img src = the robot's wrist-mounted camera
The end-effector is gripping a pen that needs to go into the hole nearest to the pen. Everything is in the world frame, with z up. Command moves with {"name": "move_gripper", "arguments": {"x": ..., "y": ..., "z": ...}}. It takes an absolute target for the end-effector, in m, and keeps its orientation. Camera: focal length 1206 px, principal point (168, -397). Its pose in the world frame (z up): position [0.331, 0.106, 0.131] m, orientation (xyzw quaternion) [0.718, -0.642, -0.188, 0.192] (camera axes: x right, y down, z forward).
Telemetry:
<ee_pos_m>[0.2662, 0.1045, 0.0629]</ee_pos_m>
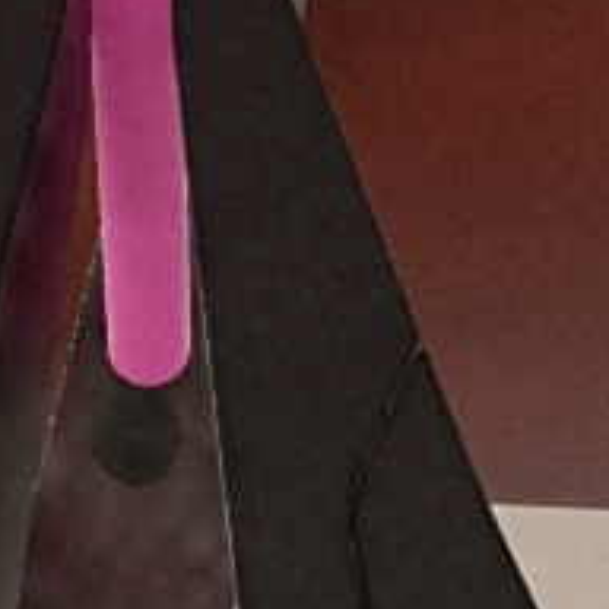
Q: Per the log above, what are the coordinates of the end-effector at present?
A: [0.2662, 0.1045, 0.0629]
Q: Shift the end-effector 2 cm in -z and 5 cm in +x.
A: {"name": "move_gripper", "arguments": {"x": 0.3162, "y": 0.1045, "z": 0.0429}}
